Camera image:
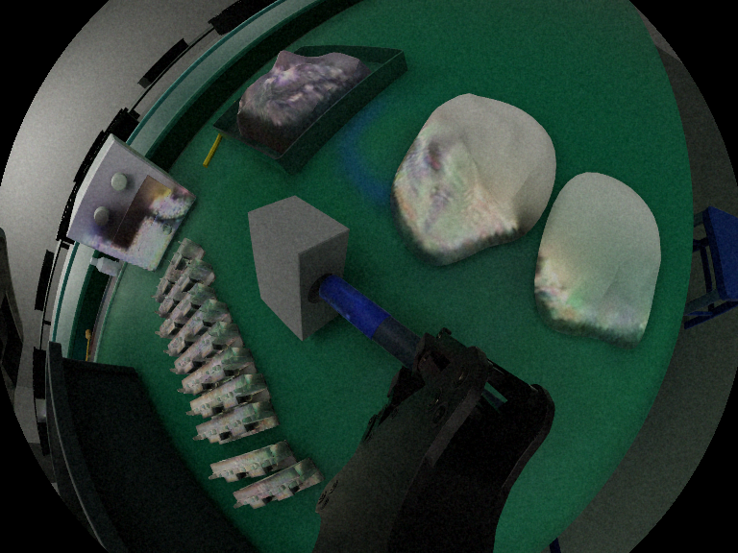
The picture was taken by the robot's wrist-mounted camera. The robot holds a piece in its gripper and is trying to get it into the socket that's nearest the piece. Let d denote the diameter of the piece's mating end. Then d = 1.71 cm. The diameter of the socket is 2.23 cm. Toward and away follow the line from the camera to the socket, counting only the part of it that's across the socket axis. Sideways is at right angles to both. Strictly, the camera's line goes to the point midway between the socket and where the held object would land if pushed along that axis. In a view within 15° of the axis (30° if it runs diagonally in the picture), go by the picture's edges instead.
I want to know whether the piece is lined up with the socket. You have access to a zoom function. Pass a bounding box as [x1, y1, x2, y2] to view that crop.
[280, 240, 400, 360]
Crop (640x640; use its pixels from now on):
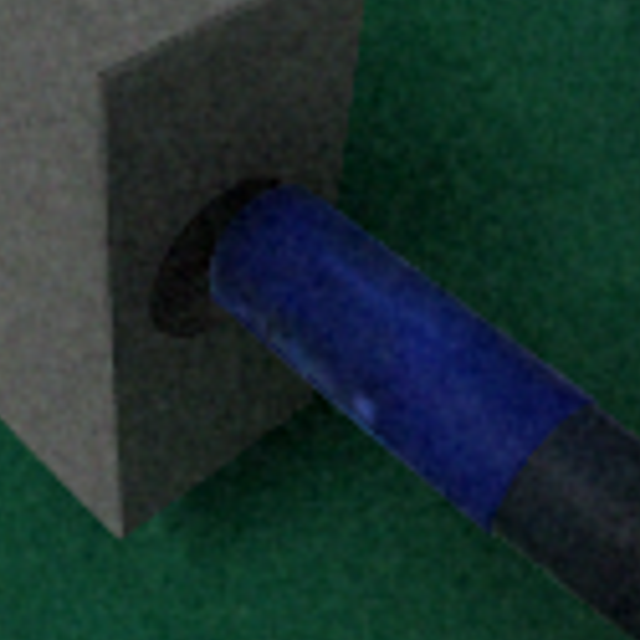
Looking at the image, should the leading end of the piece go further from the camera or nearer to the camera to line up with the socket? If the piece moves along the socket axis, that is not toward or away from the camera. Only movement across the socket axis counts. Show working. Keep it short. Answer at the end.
Leading end at (257, 241), socket at (224, 259)
Gap along the axis ≈ 2.8 mm
Pushed straight in, it lands at (240, 227)
Its miss has a component of 8.4 px nearer to the camera
Scale that way ≈ 4.35 px/mm
Offset = 8.4 / 4.35 = 1.9 mm
Answer: further
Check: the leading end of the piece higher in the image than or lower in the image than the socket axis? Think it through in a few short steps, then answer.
Leading end at (257, 241), socket at (224, 259)
Gap along the axis ≈ 2.8 mm
Pushed straight in, it lands at (240, 227)
Its miss has a component of 34.4 px toward the top of the picture
Scale that way ≈ 8.74 px/mm
Offset = 34.4 / 8.74 = 3.9 mm
Answer: higher
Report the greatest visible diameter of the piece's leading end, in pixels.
146 px
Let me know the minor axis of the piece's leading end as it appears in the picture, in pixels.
72 px
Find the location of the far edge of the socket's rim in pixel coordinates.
(260, 287)
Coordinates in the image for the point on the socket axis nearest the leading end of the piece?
(241, 273)
